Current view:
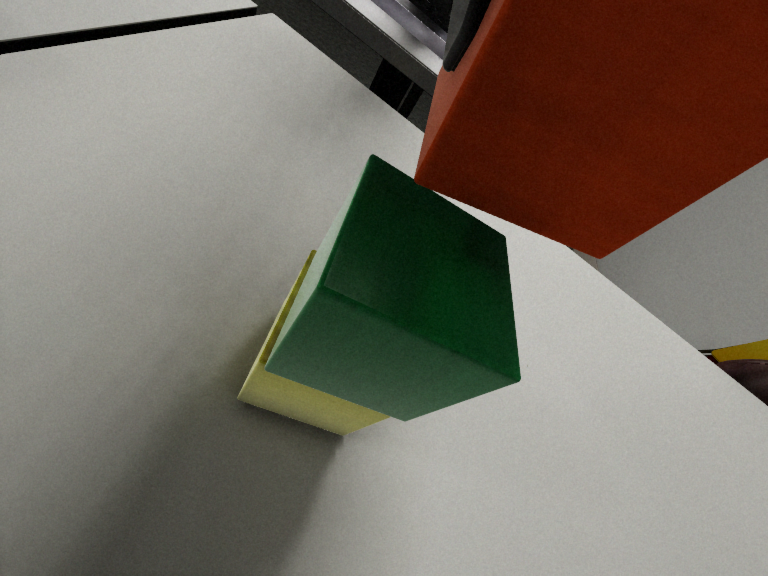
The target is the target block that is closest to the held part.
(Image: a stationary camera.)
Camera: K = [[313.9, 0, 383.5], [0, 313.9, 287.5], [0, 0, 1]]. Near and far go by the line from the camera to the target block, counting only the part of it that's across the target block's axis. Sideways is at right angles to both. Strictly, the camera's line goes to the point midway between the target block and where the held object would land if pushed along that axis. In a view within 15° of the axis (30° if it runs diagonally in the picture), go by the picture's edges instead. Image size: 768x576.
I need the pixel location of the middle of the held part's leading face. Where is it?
(509, 159)
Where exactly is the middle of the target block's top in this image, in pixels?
(439, 254)
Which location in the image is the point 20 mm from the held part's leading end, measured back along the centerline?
(567, 85)
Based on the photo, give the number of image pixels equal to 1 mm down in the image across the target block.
4.0
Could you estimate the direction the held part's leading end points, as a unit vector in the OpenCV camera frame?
[-0.30, 0.46, 0.83]
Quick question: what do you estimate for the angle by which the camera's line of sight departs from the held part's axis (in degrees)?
63
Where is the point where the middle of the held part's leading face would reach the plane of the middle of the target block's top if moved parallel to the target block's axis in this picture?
(466, 204)
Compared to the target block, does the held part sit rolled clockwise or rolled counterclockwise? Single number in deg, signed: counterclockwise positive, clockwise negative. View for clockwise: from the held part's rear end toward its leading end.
1
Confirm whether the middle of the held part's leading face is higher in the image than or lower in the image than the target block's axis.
Higher
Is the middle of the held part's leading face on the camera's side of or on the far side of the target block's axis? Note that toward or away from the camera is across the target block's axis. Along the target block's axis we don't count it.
Far side
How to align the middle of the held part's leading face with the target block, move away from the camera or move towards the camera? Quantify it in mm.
28.9 mm towards
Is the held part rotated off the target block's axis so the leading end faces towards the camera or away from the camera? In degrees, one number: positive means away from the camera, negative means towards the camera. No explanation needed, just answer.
11
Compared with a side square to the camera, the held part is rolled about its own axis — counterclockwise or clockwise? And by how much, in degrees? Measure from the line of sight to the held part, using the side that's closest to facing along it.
23° counterclockwise
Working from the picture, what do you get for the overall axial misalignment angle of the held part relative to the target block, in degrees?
12
